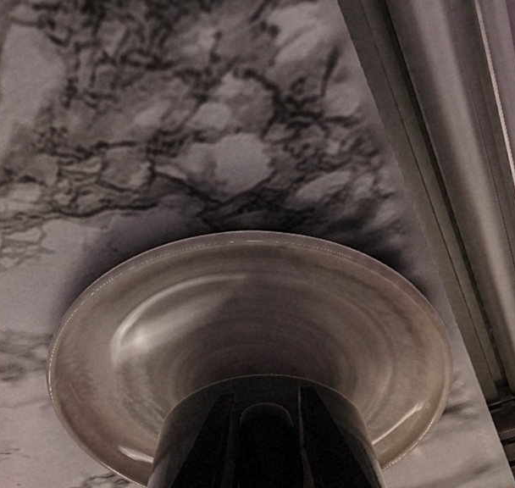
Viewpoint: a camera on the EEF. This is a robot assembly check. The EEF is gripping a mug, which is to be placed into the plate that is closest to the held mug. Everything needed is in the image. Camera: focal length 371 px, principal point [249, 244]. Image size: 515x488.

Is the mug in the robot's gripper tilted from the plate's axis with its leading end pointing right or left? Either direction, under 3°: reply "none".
none
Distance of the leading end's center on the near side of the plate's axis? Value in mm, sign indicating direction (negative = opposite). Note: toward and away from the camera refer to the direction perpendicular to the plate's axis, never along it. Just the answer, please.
-3.8
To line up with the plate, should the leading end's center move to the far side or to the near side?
Near side
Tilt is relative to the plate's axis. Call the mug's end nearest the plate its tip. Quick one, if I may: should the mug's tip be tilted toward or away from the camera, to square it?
Away
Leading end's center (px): [262, 432]
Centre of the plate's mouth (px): [250, 408]
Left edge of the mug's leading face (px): [166, 435]
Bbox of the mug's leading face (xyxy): [166, 371, 358, 477]
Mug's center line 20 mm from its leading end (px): [264, 480]
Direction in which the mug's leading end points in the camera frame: [-0.02, -0.56, 0.83]
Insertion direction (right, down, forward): [-0.01, -0.51, 0.86]
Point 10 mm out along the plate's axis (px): [251, 428]
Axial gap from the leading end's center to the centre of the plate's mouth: 9.6 mm
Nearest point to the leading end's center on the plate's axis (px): [251, 427]
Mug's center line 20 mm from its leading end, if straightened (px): [264, 478]
